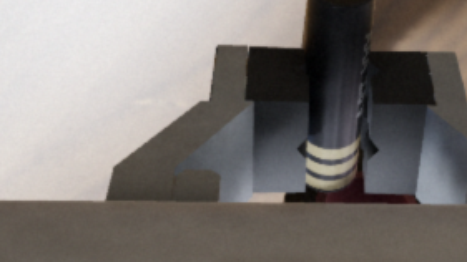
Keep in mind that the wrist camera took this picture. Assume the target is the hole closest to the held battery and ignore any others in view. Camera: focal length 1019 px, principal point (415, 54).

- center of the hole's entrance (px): (367, 206)
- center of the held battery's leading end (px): (327, 174)
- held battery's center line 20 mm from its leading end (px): (333, 97)
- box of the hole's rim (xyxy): [325, 177, 409, 236]
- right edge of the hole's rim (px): (409, 212)
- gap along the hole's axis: 2.8 mm
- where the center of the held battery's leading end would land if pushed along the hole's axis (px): (325, 186)
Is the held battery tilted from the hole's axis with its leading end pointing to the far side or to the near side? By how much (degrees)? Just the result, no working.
far side, 10 degrees
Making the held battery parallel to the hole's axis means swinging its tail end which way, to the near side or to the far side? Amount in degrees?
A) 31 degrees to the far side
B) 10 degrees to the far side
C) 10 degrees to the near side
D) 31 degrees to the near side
B
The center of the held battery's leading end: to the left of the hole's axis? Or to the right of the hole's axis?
left
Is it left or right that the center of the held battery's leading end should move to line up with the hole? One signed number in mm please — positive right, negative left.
7.9
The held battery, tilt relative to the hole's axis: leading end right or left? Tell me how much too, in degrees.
right, 2 degrees
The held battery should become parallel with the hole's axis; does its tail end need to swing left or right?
right
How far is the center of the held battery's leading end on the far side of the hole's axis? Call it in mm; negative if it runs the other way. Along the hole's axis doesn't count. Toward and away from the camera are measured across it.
3.4
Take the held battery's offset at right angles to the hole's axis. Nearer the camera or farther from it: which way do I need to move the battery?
Nearer the camera.
